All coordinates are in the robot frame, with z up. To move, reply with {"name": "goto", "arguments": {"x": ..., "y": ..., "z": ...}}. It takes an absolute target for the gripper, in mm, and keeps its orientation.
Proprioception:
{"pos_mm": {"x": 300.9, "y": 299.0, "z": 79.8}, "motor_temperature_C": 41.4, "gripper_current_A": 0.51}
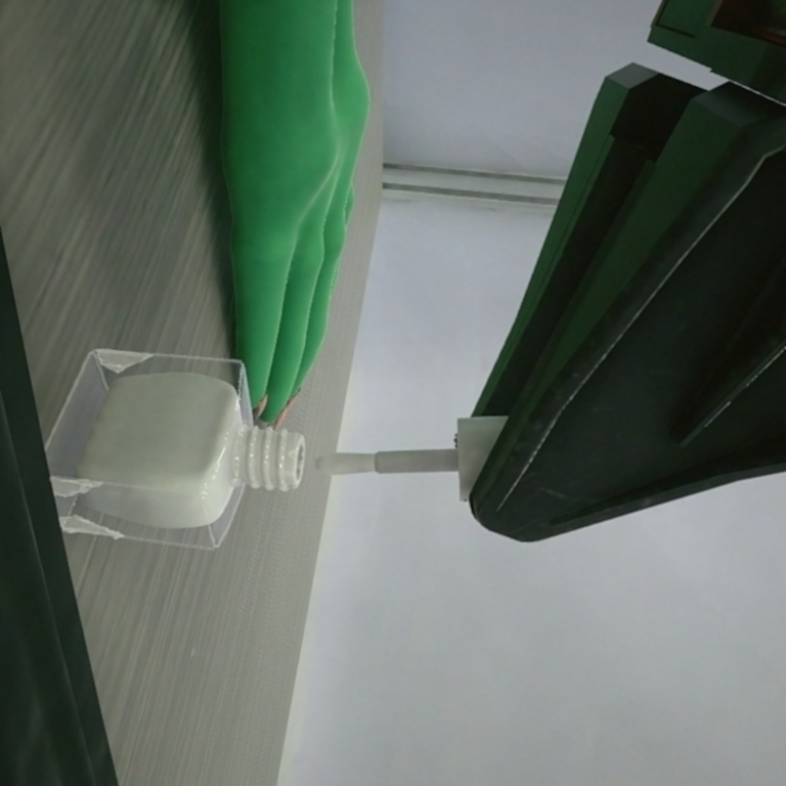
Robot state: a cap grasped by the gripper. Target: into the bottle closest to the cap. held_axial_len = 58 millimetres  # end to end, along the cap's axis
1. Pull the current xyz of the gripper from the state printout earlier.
{"x": 300.9, "y": 299.0, "z": 79.8}
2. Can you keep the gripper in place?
{"name": "goto", "arguments": {"x": 300.9, "y": 299.0, "z": 79.8}}
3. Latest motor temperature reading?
41.4 C
